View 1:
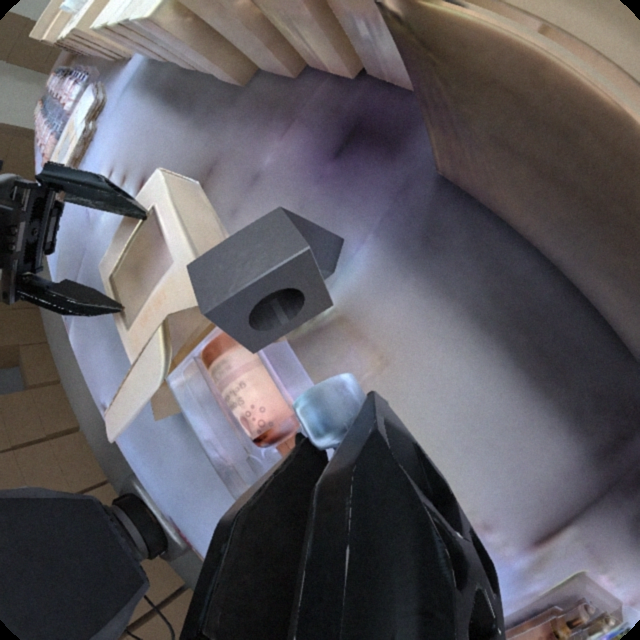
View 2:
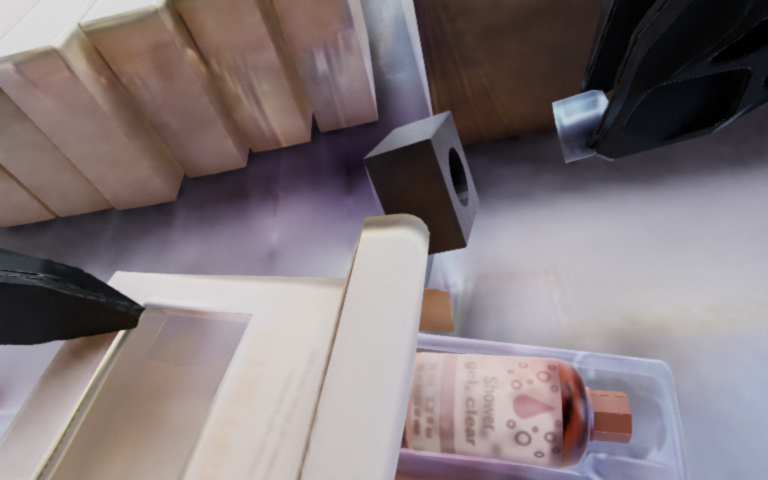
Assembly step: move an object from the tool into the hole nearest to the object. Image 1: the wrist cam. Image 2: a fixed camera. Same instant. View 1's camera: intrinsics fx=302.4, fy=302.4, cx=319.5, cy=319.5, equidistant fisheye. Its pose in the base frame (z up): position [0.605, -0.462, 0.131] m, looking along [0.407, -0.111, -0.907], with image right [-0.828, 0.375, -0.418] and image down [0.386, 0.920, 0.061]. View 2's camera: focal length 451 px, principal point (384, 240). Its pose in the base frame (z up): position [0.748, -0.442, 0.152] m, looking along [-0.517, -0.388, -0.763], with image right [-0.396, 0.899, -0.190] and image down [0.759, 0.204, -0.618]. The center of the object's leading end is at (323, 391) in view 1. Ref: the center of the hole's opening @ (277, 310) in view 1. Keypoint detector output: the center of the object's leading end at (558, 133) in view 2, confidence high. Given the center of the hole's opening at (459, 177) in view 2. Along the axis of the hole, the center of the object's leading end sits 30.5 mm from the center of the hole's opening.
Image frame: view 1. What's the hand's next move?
Move the object 4.7 mm away from the camera. Then push it straight in.
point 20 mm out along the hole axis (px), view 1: (306, 364)
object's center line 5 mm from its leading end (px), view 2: (577, 127)
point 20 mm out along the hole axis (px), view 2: (524, 159)
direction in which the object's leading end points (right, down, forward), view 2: [-0.88, 0.20, 0.43]
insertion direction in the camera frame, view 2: [-0.89, 0.20, 0.41]
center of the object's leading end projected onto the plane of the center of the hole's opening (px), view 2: (454, 162)
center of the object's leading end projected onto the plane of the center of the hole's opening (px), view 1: (273, 302)
